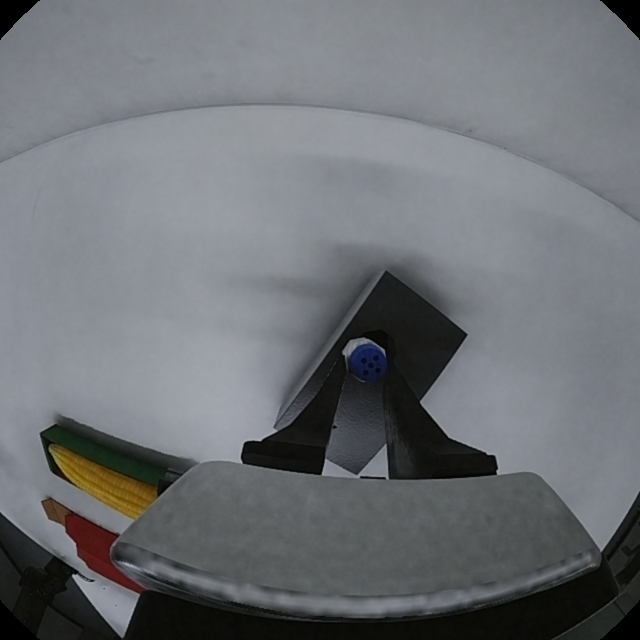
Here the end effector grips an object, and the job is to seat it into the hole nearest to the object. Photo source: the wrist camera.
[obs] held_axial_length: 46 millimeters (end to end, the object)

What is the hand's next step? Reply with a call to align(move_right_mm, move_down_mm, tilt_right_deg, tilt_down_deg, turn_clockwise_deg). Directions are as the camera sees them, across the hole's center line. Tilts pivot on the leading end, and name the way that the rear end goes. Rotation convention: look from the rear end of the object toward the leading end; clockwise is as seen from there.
align(10.9, -2.2, 0, 7, 0)
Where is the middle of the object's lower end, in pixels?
(359, 354)
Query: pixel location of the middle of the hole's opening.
(375, 350)
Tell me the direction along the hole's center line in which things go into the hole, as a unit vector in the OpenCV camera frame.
[0.01, -0.12, 0.99]
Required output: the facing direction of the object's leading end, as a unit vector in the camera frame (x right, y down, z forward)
[0.01, 0.00, 1.00]
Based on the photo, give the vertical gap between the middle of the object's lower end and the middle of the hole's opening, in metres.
0.0016 m
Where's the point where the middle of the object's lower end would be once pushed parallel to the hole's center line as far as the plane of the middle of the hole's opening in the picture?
(359, 354)
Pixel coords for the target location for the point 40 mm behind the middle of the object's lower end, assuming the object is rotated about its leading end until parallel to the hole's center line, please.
(368, 372)
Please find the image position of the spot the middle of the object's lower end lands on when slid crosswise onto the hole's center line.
(375, 351)
